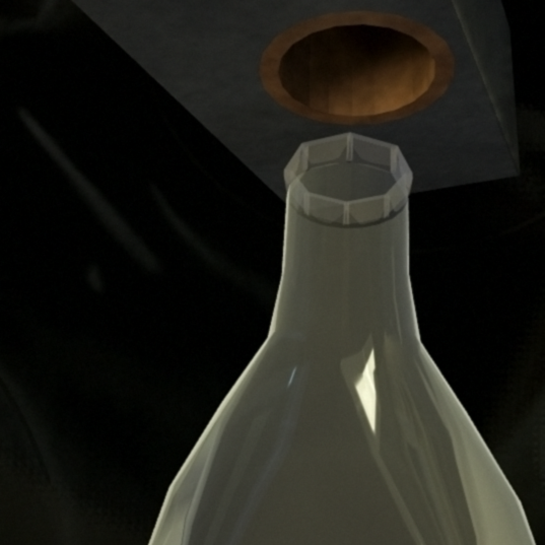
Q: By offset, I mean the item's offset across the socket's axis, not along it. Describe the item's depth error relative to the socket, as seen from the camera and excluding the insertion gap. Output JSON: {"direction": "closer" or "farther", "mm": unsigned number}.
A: {"direction": "farther", "mm": 10}

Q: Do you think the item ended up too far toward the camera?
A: No

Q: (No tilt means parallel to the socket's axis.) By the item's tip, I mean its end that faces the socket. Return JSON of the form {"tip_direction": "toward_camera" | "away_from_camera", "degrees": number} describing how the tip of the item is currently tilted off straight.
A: {"tip_direction": "away_from_camera", "degrees": 7}

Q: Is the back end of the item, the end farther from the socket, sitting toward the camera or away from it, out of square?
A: Toward the camera

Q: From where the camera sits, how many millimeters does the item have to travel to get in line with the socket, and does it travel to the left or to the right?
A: 2 mm, to the right

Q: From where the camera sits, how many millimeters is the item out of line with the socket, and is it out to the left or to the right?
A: 2 mm, to the left
